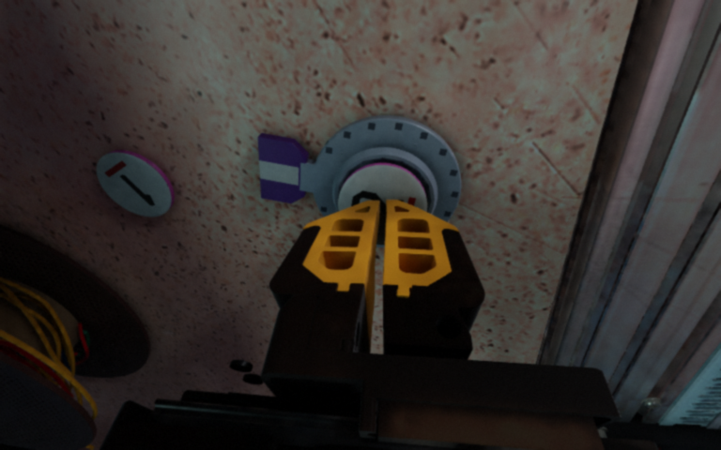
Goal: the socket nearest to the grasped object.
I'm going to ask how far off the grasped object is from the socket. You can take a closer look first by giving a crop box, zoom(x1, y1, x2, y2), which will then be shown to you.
zoom(280, 90, 450, 260)
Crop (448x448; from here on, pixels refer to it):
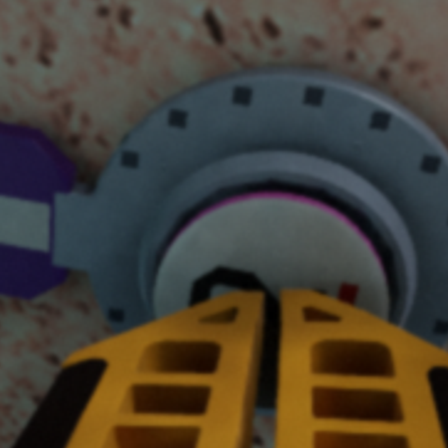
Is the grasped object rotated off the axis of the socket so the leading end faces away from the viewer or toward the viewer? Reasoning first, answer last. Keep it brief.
If it were straight, the grasped object would be seen about 33° from end-on
It's seen about 26° from end-on
Its tail end leans 33 - 26 = 7° toward the viewer, so its leading end points away from the viewer
Answer: away
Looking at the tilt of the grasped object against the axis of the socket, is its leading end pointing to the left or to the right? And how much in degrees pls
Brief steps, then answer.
Leading end at (270, 302)
10 mm back along its center line: (267, 329)
If it were straight, that would be at (266, 335)
The difference has a component of 0.0 px to the right
At about 6.12 px/mm, that's 0.0 / 6.12 = 0.0 mm
Its tail end leans asin(0.0 / 10) = 0° that way
Answer: 0°
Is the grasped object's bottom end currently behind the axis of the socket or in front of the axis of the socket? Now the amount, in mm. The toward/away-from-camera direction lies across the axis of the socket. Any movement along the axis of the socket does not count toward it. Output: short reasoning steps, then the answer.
Leading end at (270, 302), socket at (273, 292)
Gap along the axis ≈ 3.9 mm
Pushed straight in, it lands at (271, 290)
Its miss has a component of 2.4 px toward the viewer
Scale that way ≈ 4.78 px/mm
Offset = 2.4 / 4.78 = 0.5 mm
Answer: in front, 0.5 mm
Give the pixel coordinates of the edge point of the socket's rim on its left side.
(155, 279)
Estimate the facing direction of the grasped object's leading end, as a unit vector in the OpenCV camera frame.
[0.11, -0.50, 0.86]
